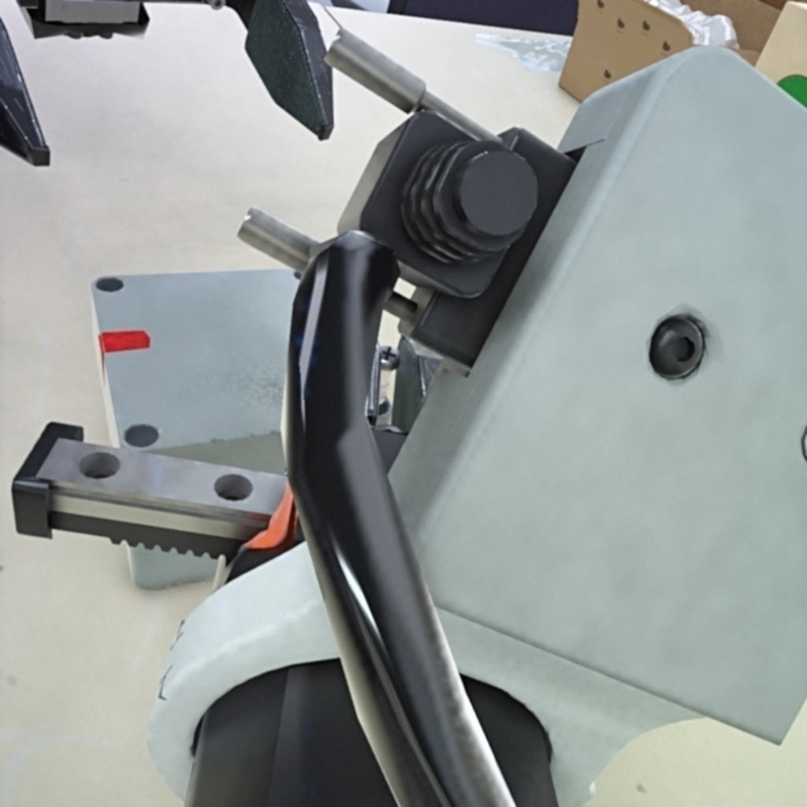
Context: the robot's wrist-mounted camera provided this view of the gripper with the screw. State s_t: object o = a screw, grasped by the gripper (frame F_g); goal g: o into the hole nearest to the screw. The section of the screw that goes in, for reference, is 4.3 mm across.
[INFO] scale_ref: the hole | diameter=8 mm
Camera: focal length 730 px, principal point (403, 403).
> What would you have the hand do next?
Tilt the screw's tail end 20.2° farther from the camera, pivoting on its leading end. Then guide it straight in.
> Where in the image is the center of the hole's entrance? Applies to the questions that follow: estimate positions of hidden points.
(374, 405)
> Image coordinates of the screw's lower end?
(376, 399)
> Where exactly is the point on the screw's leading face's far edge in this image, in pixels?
(378, 392)
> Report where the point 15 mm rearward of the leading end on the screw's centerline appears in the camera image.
(383, 371)
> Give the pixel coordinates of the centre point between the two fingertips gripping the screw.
(387, 338)
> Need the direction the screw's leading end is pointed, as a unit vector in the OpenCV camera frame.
[-0.15, 0.48, 0.87]
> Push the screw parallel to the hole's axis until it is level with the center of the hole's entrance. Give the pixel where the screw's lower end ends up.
(375, 406)
